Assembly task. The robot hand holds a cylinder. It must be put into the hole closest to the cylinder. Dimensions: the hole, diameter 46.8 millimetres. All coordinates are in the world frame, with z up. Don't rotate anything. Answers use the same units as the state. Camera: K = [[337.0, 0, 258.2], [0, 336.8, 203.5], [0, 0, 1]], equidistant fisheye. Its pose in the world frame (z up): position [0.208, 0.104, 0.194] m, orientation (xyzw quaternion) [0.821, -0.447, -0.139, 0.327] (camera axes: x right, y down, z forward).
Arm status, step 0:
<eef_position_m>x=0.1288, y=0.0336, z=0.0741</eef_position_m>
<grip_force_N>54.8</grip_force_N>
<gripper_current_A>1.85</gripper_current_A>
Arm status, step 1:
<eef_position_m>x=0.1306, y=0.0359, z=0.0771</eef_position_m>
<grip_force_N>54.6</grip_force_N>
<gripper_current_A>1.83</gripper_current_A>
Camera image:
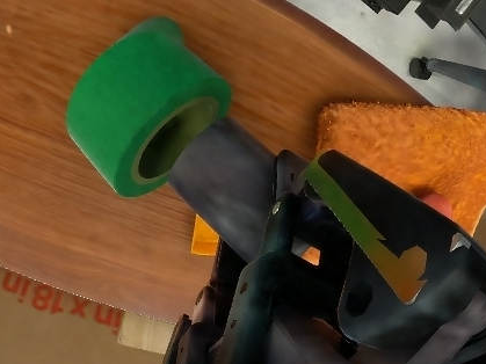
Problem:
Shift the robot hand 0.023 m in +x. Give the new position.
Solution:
x=0.1536, y=0.0359, z=0.0771
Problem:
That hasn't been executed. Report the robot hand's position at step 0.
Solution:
x=0.1288, y=0.0336, z=0.0741
